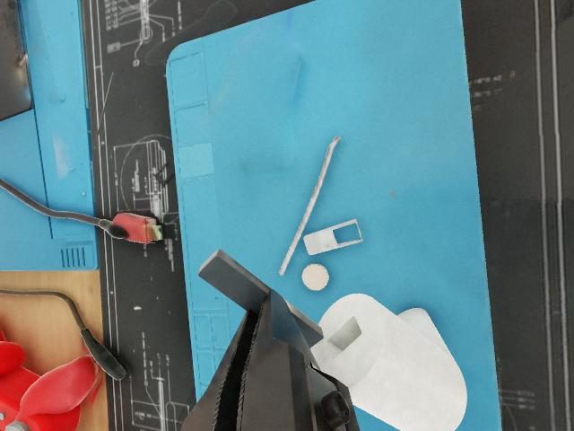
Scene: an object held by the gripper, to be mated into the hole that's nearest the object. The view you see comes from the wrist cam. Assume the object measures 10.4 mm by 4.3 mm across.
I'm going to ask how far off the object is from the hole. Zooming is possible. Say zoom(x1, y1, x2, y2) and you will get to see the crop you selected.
zoom(230, 220, 430, 420)
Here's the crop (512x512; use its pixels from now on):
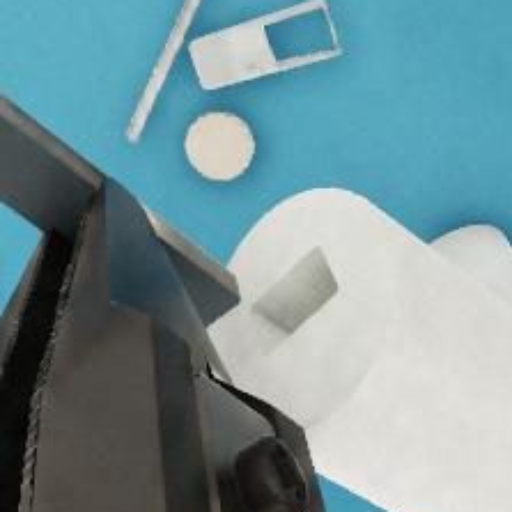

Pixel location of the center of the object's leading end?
[215, 309]

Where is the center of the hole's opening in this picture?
[291, 299]

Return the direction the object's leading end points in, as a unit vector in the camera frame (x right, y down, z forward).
[0.69, 0.64, 0.33]

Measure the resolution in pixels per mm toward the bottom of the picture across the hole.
7.3

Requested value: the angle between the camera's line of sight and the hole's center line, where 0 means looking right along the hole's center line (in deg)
50

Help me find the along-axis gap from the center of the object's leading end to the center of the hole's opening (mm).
7.4

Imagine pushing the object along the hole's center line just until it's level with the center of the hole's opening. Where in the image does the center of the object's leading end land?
[252, 331]

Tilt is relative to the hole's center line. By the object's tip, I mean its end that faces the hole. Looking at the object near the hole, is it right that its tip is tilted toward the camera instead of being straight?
No

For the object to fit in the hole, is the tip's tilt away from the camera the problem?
Yes

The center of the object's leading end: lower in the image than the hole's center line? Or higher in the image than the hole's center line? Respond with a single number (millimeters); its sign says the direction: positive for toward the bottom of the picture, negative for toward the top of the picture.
6.7

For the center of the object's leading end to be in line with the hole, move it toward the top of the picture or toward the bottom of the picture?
up

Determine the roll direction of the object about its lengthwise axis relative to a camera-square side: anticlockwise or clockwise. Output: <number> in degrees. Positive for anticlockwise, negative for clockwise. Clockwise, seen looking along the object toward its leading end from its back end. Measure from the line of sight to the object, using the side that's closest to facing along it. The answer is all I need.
-34

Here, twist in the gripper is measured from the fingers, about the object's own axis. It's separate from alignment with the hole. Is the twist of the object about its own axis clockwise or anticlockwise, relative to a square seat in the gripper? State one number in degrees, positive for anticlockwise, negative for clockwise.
-1

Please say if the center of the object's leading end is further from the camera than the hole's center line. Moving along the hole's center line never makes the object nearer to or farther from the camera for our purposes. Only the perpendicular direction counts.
yes

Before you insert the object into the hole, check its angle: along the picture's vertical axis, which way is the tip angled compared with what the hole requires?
Down

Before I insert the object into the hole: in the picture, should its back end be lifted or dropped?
Dropped

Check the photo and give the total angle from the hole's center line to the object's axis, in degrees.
5
